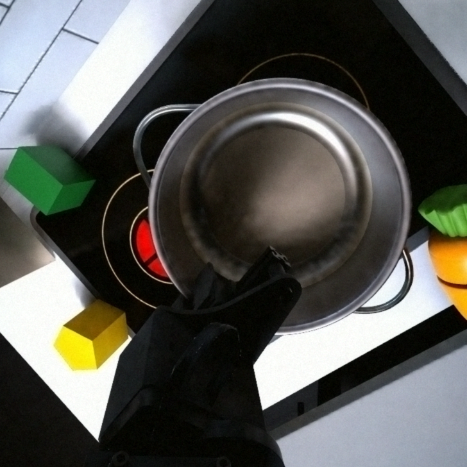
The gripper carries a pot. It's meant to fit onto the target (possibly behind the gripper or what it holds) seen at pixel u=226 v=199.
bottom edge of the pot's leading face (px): [269, 276]
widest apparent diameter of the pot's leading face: 165 px
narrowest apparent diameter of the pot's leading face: 161 px
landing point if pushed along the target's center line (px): [276, 196]
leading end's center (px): [272, 200]
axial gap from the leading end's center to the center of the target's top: 15.6 mm

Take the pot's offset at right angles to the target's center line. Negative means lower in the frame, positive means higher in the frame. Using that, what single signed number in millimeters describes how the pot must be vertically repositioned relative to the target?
-3.2 mm

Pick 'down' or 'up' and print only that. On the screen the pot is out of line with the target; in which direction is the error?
up

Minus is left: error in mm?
32.5 mm

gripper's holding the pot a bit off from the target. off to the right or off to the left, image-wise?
to the right
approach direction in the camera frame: [0.27, -0.28, 0.92]
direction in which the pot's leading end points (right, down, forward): [0.12, -0.28, 0.95]
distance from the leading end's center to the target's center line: 32.6 mm
